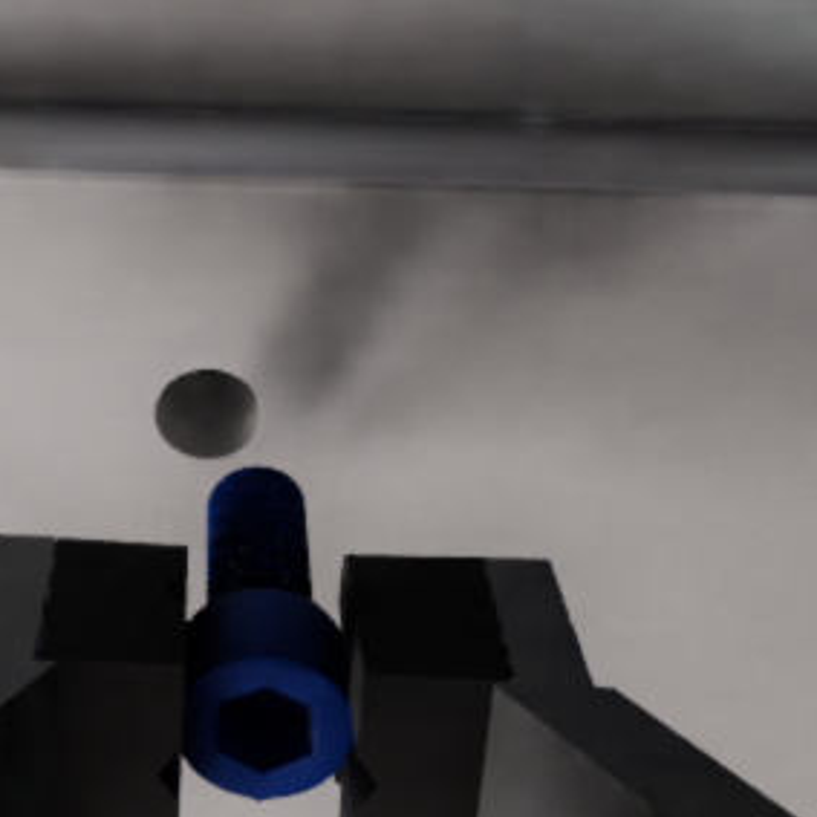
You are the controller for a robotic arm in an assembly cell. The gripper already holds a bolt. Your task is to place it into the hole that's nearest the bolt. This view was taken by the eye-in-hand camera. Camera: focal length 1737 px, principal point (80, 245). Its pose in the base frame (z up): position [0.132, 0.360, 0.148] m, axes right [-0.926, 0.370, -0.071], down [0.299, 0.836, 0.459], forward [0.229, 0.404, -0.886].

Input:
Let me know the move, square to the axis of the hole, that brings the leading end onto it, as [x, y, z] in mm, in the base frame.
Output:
[2.6, -4.5, 0.0]

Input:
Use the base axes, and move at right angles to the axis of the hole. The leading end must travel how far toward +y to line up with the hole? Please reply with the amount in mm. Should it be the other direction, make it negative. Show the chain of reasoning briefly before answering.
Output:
Move to the right ≈ -4.0 mm, along [-0.95, 0.33, 0.00]
Move further from the camera ≈ -3.4 mm, along [0.33, 0.95, 0.00]
y: -4.0 × 0.33 + -3.4 × 0.95 = -4.6 mm
Answer: -4.6

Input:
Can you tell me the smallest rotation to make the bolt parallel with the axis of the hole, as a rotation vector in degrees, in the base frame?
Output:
[-2, 1, 0]

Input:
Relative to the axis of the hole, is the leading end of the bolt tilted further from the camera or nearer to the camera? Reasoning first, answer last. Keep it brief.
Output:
If it were straight, the bolt would be seen about 36° from end-on
It's seen about 33° from end-on
Its back end leans 36 - 33 = 3° nearer to the camera, so its leading end points further from the camera
Answer: further

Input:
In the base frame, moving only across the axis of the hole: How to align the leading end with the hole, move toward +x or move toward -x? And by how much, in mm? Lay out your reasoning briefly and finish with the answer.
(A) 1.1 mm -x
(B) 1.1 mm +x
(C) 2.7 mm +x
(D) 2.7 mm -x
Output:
Move to the right ≈ -4.0 mm, along [-0.95, 0.33, 0.00]
Move further from the camera ≈ -3.4 mm, along [0.33, 0.95, 0.00]
x: -4.0 × -0.95 + -3.4 × 0.33 = 2.7 mm
Answer: C

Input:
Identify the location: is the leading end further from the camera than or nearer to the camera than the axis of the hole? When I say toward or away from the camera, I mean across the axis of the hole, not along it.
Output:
further

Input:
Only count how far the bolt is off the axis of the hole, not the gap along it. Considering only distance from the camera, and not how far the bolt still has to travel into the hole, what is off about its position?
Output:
It is too far from the camera

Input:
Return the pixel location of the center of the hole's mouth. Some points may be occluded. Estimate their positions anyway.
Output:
(208, 415)

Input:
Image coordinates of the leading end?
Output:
(255, 503)

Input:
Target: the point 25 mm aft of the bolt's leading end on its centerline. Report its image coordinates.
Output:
(263, 700)

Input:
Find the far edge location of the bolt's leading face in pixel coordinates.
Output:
(256, 544)

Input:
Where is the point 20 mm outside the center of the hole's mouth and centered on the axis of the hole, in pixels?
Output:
(206, 557)

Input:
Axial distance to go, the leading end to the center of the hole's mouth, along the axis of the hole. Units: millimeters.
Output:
8.4 mm

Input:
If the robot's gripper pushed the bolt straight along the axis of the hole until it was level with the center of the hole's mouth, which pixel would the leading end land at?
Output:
(254, 447)

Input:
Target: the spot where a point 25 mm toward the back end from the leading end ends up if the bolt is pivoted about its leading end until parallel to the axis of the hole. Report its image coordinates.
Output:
(262, 712)

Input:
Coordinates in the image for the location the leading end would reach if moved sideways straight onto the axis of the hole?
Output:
(207, 470)
